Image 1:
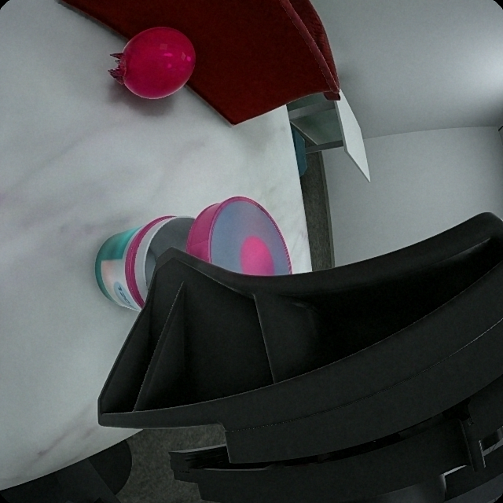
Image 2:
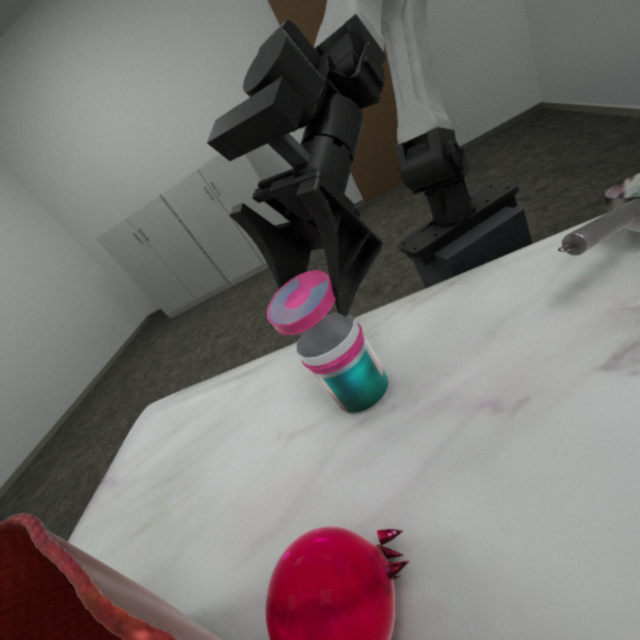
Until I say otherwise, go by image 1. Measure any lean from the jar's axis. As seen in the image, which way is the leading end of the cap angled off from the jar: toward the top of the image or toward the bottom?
bottom
